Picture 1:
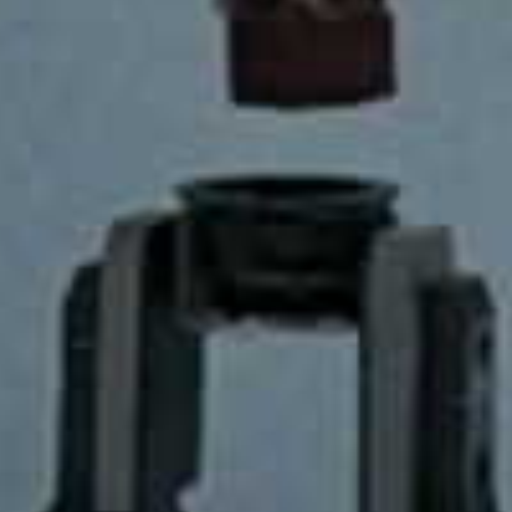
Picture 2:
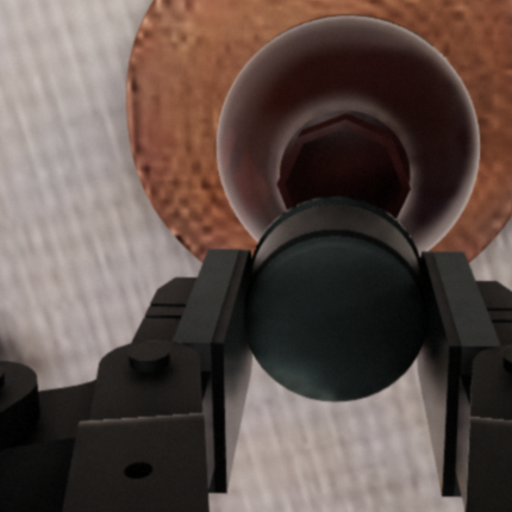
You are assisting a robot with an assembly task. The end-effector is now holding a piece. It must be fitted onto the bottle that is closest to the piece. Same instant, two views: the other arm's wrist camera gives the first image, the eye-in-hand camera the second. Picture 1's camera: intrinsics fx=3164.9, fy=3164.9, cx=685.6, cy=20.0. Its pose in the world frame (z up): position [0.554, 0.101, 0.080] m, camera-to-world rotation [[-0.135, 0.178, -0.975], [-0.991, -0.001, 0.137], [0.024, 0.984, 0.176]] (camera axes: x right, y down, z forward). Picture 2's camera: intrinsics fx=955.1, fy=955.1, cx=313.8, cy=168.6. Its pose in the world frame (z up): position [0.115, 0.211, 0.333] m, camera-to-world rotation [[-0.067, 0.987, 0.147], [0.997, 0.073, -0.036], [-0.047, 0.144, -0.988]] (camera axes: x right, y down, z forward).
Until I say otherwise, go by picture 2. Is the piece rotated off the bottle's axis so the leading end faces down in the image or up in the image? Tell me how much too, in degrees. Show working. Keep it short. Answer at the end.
Leading end at [335, 279]
10 mm back along its center line: [335, 302]
If it were straight, that would be at [334, 295]
The difference has a component of 6.8 px down in the image
At about 6.02 px/mm, that's 6.8 / 6.02 = 1.1 mm
Its back end leans asin(1.1 / 10) = 6° that way, so its leading end points up in the image
So: up, 6°
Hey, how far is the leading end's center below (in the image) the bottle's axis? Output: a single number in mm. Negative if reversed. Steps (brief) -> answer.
Leading end at [335, 279], bottle at [343, 185]
Gap along the axis ≈ 9.4 mm
Pushed straight on, it lands at [337, 265]
Its miss has a component of 80.0 px down in the image
Scale that way ≈ 5.45 px/mm
Offset = 80.0 / 5.45 = 14.7 mm
So: 14.7
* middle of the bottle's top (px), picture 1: [312, 94]
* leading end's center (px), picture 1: [288, 187]
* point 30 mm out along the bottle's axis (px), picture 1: [321, 308]
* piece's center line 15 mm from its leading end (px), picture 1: [287, 299]
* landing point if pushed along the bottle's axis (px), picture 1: [284, 117]
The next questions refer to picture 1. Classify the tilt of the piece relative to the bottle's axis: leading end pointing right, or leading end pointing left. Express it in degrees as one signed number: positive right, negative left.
3
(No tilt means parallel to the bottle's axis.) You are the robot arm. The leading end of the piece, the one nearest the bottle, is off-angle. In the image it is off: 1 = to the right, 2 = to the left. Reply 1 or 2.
1
